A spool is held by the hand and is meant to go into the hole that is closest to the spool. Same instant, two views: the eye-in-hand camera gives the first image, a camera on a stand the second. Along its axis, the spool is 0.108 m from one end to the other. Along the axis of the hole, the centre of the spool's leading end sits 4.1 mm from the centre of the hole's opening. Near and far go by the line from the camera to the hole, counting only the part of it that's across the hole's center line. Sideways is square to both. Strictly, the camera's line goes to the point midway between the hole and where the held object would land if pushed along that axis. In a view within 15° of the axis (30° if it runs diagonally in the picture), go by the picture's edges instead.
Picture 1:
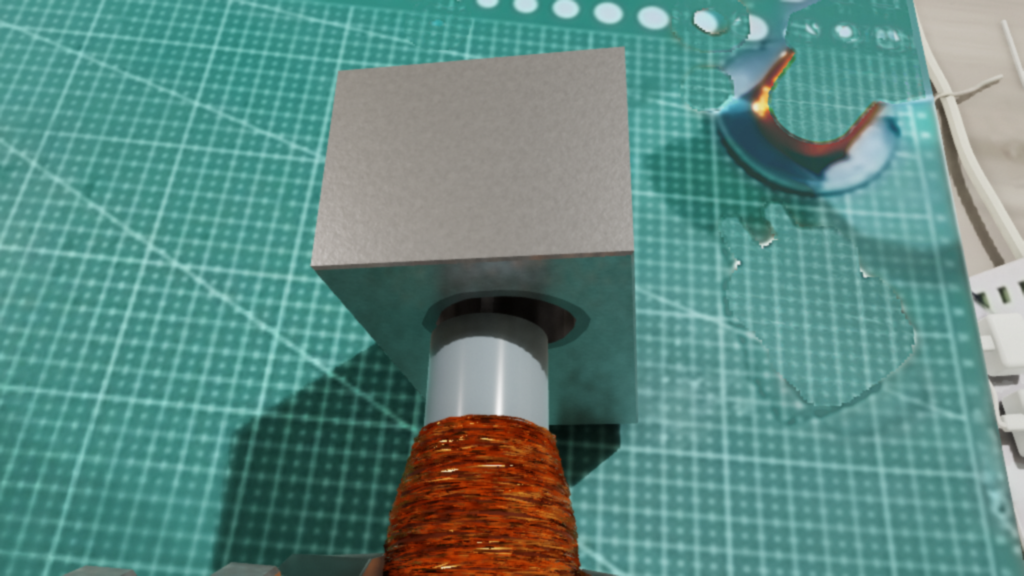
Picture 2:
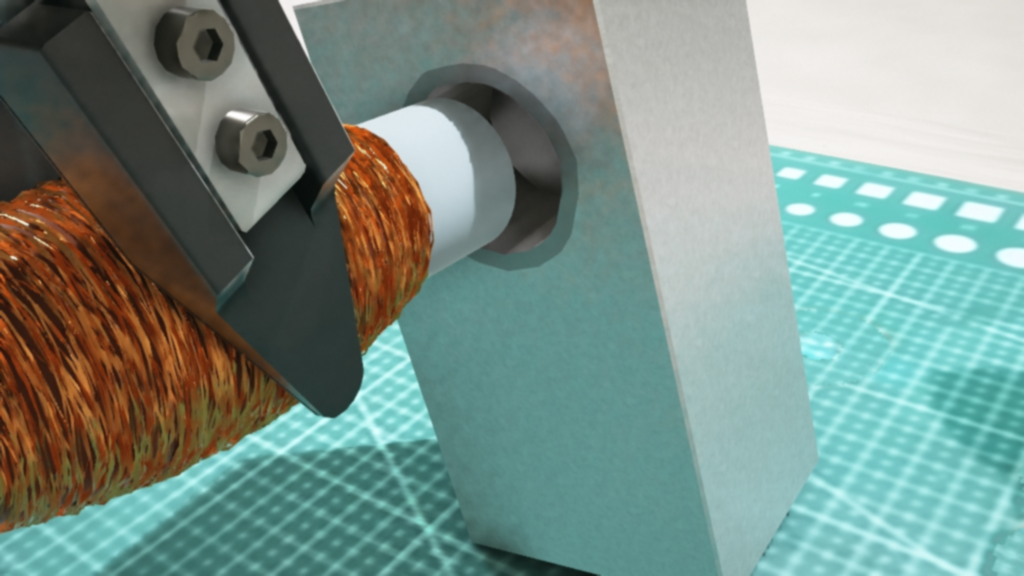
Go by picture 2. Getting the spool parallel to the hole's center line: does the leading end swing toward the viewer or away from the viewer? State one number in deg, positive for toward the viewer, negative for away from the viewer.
3
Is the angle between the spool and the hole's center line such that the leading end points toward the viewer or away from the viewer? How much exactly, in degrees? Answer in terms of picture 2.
3° away
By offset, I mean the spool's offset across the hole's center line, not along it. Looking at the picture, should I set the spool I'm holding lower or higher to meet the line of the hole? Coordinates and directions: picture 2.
lower
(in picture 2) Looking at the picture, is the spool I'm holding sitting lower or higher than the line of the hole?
higher
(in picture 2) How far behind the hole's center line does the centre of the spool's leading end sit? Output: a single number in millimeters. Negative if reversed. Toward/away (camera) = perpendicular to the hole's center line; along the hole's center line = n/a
2.6
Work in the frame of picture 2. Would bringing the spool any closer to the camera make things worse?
No
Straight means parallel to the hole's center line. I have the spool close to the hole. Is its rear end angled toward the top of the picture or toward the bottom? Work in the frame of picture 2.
Top
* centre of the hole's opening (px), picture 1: (505, 323)
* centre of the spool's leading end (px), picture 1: (489, 340)
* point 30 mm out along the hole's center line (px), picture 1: (502, 464)
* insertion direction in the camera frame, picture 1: [0.02, -0.91, 0.41]
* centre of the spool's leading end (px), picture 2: (451, 174)
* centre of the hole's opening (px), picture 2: (484, 170)
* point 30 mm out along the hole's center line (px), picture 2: (361, 250)
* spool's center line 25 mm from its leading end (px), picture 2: (344, 224)
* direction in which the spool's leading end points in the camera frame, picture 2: [0.57, -0.36, 0.74]
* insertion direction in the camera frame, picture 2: [0.56, -0.46, 0.69]
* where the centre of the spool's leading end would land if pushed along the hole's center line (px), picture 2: (466, 165)
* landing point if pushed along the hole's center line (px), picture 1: (490, 322)
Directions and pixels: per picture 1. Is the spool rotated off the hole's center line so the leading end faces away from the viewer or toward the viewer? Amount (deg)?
6° away
